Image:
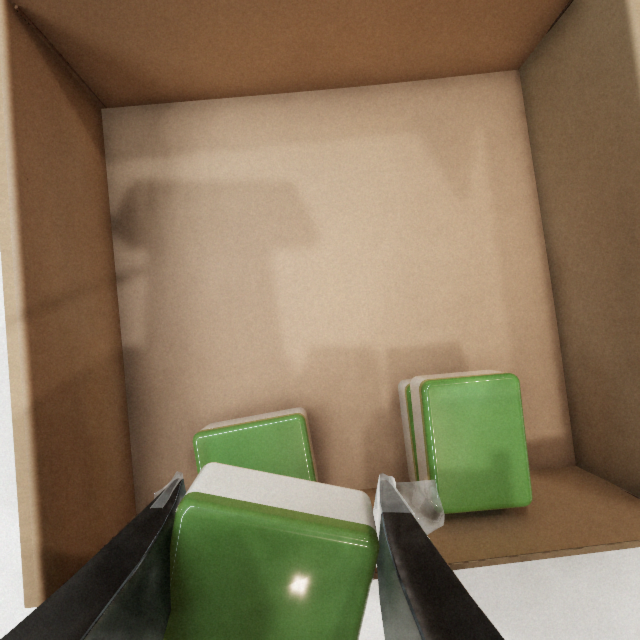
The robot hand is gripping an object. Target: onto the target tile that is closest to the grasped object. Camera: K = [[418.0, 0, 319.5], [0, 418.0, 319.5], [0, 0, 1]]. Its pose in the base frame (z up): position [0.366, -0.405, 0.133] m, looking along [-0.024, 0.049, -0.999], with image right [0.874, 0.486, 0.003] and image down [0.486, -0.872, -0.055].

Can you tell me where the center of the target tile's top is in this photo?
[254, 467]
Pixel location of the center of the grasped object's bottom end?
[277, 531]
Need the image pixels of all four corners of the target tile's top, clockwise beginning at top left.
[190, 434], [303, 414], [318, 500], [204, 521]
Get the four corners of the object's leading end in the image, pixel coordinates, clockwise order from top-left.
[206, 457], [370, 489], [345, 602], [186, 572]
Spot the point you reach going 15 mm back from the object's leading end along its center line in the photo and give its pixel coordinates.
[269, 571]
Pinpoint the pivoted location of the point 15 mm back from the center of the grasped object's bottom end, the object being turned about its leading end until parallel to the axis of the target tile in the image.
[270, 561]
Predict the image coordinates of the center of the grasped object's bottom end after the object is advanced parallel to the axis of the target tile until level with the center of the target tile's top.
[289, 474]
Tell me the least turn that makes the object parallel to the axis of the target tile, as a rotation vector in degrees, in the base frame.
[-9, -4, 0]
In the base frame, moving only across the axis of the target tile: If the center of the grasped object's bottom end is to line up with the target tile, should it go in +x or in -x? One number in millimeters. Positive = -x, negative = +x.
12.9
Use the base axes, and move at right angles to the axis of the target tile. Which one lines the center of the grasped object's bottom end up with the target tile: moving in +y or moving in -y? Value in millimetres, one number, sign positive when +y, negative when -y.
-4.4
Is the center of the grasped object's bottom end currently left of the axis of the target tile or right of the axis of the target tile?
Right
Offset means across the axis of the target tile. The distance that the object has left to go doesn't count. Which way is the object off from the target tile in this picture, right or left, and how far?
Right, 13.4 mm
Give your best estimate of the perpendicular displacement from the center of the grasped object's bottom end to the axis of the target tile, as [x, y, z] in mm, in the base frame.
[-12.9, -4.4, 0.0]
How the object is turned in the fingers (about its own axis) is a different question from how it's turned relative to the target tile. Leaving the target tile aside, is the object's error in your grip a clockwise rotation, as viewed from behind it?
Yes
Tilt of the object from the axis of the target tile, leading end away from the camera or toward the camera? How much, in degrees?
9.0° toward
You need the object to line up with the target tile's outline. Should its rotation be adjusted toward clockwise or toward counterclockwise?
It should be adjusted toward counterclockwise.
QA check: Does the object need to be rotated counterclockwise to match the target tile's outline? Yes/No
Yes
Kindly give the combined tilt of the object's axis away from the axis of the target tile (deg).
9.3
